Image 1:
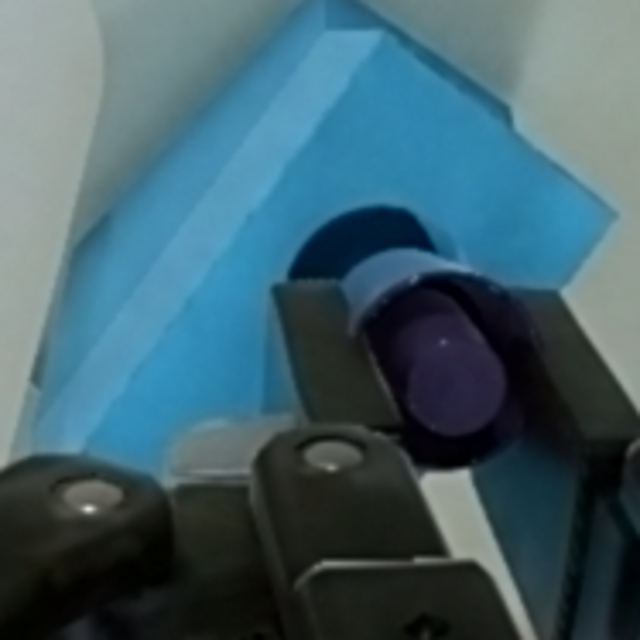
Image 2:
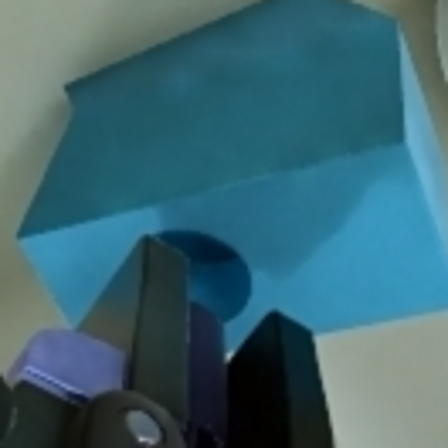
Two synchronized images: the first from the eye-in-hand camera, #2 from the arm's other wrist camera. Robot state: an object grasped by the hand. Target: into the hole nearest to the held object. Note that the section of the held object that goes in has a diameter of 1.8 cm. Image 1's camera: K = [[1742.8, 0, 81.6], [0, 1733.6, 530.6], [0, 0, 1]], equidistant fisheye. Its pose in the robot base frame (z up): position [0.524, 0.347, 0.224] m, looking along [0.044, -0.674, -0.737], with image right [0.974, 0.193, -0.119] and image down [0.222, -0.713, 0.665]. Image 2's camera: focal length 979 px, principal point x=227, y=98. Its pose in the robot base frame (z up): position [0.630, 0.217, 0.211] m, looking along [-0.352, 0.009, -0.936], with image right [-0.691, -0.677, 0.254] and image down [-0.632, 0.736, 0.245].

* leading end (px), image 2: x=176, y=334
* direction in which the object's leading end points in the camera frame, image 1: [0.01, -0.32, 0.95]
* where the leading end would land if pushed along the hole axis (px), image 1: x=379, y=304
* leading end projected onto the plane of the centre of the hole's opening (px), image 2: x=188, y=281
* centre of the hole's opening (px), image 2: x=186, y=281
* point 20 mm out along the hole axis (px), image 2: x=166, y=373
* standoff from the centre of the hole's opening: 12.0 mm
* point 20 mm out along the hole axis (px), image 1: x=420, y=334
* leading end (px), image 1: x=402, y=322
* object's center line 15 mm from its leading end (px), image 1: x=429, y=354

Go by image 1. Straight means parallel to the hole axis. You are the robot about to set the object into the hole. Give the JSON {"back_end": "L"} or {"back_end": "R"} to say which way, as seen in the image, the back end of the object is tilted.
{"back_end": "L"}

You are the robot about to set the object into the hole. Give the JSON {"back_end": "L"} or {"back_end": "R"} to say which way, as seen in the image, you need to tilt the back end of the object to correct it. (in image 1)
{"back_end": "R"}
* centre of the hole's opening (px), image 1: x=380, y=303
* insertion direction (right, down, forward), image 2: [0.12, -0.52, 0.85]

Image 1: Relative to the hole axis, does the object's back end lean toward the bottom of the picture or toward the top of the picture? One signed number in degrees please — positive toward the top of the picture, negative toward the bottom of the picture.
-2
